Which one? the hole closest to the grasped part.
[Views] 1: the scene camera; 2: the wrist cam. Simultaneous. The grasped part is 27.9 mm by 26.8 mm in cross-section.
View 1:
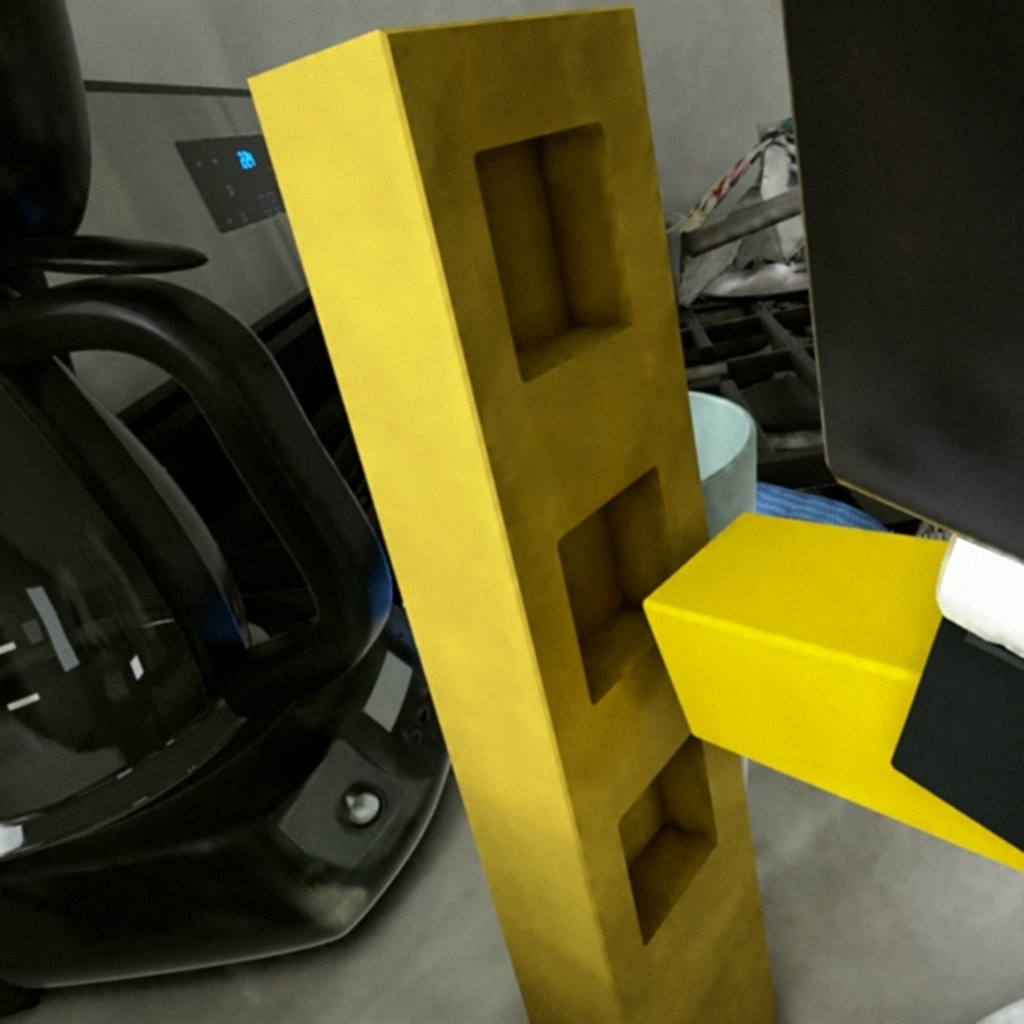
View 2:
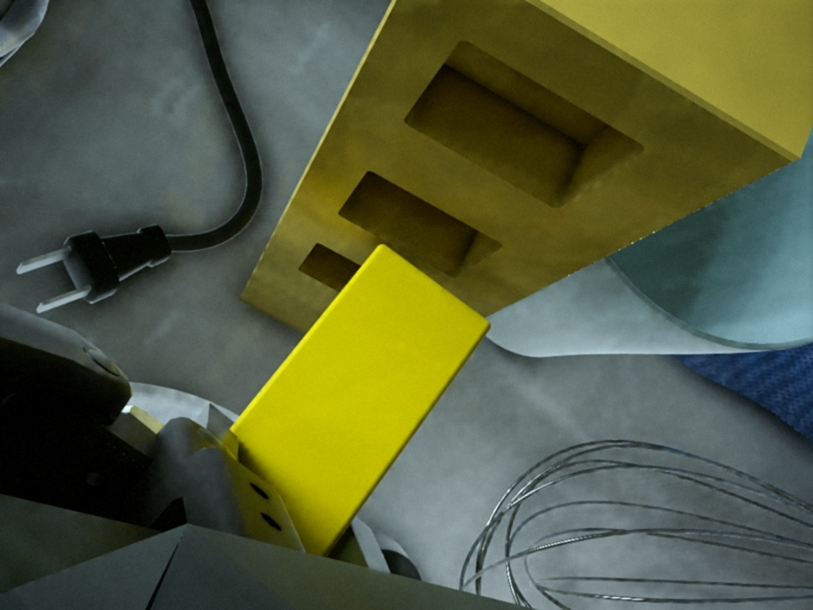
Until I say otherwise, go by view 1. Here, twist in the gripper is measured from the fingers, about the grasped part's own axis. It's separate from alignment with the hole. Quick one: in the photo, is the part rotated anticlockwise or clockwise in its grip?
It's rotated anticlockwise in its grip.
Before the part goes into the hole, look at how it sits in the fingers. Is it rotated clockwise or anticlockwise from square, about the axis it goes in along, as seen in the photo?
It's rotated anticlockwise from square.
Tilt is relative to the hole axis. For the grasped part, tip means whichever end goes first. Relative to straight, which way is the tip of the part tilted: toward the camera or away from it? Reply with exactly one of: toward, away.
away
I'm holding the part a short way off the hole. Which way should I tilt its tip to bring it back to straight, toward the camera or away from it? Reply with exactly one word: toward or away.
toward
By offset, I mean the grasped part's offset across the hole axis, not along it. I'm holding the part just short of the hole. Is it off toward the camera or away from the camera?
It's off away from the camera.
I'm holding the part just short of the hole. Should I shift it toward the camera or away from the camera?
I should shift it toward the camera.
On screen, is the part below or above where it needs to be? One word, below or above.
below
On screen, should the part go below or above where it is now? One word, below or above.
above
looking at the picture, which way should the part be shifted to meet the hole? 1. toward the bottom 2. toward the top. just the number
2
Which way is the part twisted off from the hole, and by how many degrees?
Counterclockwise, 8.1°
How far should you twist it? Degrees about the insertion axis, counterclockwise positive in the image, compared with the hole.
-8.1
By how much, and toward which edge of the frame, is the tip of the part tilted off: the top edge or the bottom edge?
3.2° toward the top edge
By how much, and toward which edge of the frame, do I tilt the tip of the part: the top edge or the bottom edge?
3.2° toward the bottom edge
